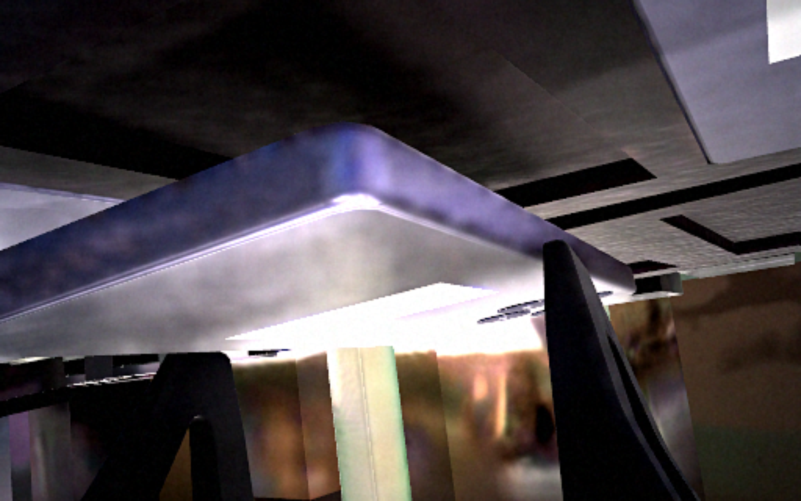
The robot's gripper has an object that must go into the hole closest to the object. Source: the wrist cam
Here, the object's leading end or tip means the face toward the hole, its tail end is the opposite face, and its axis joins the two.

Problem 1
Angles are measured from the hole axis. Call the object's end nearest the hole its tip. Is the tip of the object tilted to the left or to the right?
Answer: The tip is tilted to the left.
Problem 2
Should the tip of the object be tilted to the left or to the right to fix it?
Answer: The tip should be tilted to the right.
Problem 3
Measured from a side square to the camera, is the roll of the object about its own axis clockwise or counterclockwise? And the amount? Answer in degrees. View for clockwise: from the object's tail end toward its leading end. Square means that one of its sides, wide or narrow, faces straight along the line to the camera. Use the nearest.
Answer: Counterclockwise, 26°
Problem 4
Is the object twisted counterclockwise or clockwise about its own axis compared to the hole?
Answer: Clockwise
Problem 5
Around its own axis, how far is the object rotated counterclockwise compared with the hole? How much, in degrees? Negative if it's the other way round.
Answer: -4
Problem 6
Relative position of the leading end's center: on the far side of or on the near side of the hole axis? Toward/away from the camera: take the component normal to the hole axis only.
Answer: Near side
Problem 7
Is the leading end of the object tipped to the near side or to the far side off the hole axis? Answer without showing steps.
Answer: Far side
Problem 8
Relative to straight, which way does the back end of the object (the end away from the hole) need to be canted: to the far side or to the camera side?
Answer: Far side
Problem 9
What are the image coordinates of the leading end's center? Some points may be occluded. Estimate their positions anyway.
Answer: x=392, y=276
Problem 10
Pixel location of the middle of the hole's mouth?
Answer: x=410, y=161
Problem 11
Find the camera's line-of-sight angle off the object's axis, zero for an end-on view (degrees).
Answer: 80°
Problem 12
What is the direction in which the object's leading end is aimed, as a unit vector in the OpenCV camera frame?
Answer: [-0.18, -0.96, 0.20]
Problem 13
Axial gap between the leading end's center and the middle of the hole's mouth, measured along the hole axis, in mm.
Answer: 25.2 mm
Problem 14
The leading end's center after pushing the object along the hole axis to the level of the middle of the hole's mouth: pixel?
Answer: x=378, y=159
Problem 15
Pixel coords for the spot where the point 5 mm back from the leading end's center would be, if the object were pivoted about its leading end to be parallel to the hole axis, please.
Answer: x=395, y=299
